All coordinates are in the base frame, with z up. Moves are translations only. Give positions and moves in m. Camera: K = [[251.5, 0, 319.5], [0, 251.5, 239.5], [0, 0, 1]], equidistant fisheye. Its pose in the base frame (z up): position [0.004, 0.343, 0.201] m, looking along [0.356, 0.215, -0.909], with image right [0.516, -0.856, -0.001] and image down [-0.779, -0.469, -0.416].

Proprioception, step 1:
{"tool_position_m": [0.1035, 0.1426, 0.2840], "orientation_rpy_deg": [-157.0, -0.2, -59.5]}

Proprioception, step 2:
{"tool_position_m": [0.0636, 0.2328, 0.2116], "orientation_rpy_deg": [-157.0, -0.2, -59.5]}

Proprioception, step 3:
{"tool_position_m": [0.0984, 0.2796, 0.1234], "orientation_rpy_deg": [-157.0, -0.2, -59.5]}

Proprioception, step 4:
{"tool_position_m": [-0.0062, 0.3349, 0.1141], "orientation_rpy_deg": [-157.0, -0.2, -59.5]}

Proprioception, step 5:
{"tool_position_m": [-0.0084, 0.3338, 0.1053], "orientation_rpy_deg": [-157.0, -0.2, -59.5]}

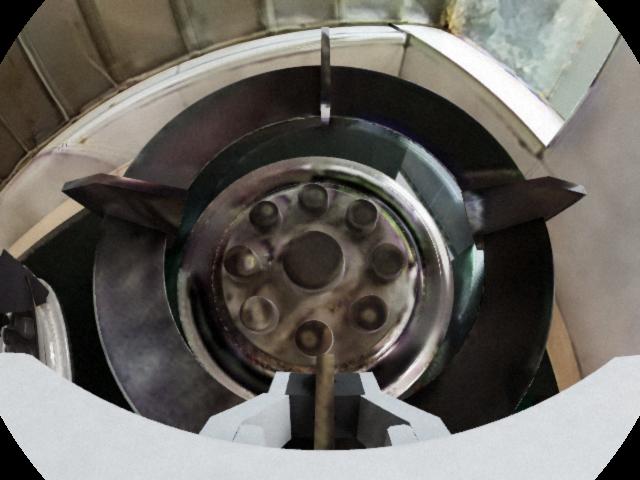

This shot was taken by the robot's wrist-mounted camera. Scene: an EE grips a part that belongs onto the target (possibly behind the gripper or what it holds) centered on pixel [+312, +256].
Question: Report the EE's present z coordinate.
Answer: 0.1053 m

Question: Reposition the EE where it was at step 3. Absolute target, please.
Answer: [0.0984, 0.2796, 0.1234]

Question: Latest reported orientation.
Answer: [-157.0, -0.2, -59.5]
